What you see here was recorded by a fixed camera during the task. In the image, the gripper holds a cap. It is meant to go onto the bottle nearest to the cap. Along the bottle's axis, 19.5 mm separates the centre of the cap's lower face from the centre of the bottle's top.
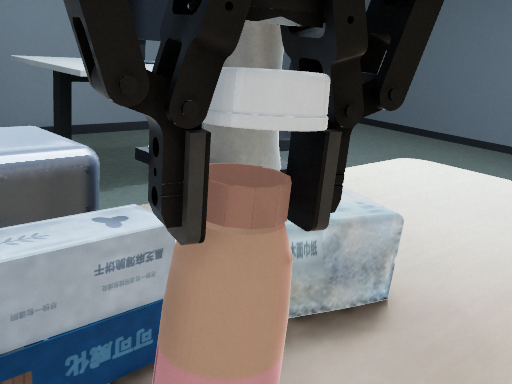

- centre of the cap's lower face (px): (264, 125)
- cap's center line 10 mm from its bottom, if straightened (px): (267, 94)
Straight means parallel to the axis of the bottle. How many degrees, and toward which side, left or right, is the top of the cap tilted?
2 degrees, left
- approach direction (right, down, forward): [-0.09, 0.96, 0.28]
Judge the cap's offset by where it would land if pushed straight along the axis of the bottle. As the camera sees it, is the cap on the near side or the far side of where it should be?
the near side
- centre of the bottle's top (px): (243, 173)
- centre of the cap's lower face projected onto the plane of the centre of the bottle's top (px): (258, 182)
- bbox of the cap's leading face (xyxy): [201, 120, 326, 131]
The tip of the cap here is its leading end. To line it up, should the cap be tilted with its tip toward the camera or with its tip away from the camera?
Tilt it 5° with its tip away from the camera.
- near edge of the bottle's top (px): (241, 187)
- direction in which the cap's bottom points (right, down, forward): [-0.06, 0.98, 0.19]
